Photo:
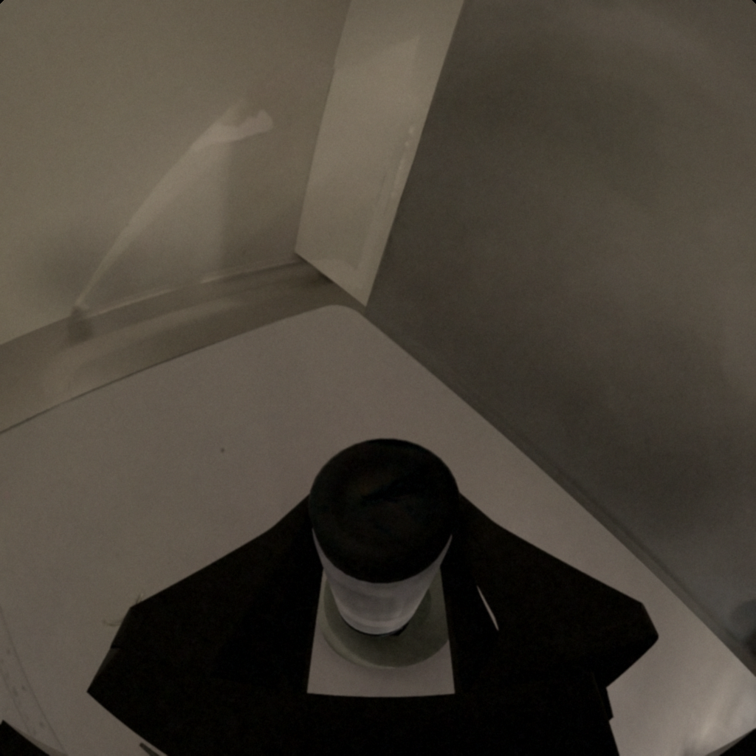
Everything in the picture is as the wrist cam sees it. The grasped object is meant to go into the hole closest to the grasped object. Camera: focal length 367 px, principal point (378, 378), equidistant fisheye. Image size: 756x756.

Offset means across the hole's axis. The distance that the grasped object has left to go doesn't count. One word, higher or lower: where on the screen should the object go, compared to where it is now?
higher
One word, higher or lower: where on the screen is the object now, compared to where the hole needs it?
lower
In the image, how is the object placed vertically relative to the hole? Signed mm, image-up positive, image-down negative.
-2.5 mm
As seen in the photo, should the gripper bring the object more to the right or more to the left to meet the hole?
It should bring it more to the right.
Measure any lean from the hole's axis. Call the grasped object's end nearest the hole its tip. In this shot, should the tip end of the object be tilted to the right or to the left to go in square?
It should be tilted to the left.
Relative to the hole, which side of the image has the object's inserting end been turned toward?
Right
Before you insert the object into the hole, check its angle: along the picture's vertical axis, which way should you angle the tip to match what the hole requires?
Down
